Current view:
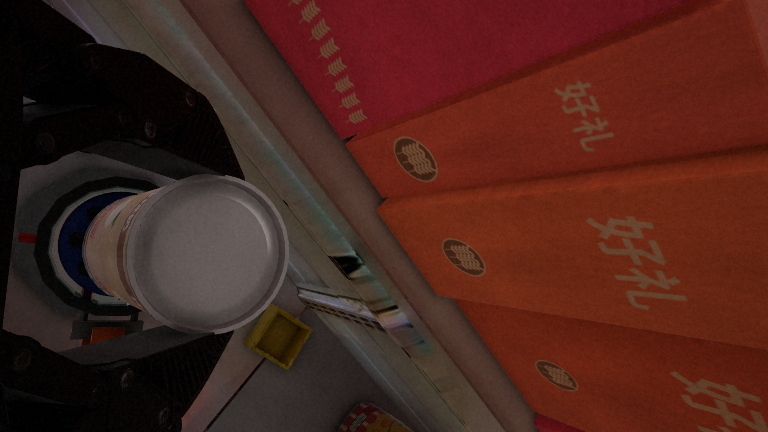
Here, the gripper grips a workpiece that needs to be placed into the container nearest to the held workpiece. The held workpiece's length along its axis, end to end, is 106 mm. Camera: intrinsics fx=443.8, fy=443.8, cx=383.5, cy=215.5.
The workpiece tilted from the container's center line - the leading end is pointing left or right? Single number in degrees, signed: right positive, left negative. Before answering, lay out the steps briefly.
Leading end at (147, 248)
50 mm back along its center line: (173, 250)
If it were straight, that would be at (157, 250)
The difference has a component of 16.1 px right
At about 2.33 px/mm, that's 16.1 / 2.33 = 6.9 mm
Its back end leans asin(6.9 / 50) = 8° that way, so its leading end points left
So: -8

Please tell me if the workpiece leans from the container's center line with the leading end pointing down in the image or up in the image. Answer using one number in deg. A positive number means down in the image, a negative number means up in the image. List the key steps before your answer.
Leading end at (147, 248)
50 mm back along its center line: (173, 250)
If it were straight, that would be at (157, 250)
The difference has a component of 0.2 px down in the image
At about 2.11 px/mm, that's 0.2 / 2.11 = 0.1 mm
Its back end leans asin(0.1 / 50) = 0° that way
So: 0

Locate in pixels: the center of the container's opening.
(122, 245)

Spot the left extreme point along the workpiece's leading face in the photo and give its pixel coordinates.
(82, 249)

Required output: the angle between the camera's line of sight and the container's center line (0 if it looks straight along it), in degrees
3

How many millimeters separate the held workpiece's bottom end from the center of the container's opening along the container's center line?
Can't tell exactly when looking along the axis: roughly 0 to 13 mm. A look from the side would help.
